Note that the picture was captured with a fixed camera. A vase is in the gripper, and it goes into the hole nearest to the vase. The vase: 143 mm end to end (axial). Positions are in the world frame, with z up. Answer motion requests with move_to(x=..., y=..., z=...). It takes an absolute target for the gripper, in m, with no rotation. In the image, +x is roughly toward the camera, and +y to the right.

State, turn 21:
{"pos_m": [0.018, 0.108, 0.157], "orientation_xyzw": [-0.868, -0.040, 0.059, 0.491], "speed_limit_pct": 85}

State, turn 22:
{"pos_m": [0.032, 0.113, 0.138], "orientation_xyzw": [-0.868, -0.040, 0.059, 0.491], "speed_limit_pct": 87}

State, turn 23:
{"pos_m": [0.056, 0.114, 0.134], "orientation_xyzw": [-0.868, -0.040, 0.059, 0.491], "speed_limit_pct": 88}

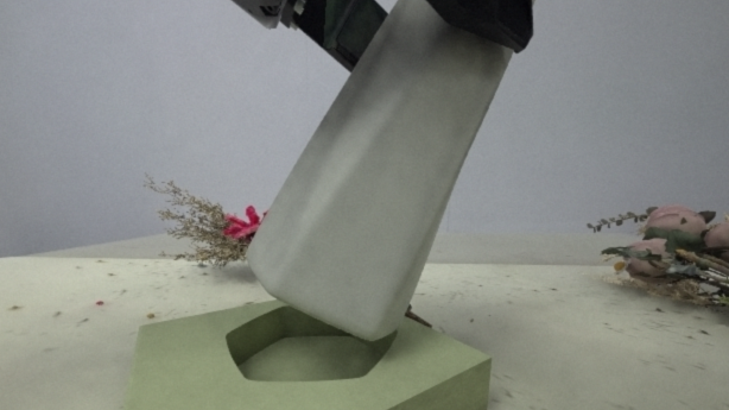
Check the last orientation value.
[-0.868, -0.040, 0.059, 0.491]
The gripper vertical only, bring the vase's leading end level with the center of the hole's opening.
move_to(x=0.056, y=0.114, z=0.117)
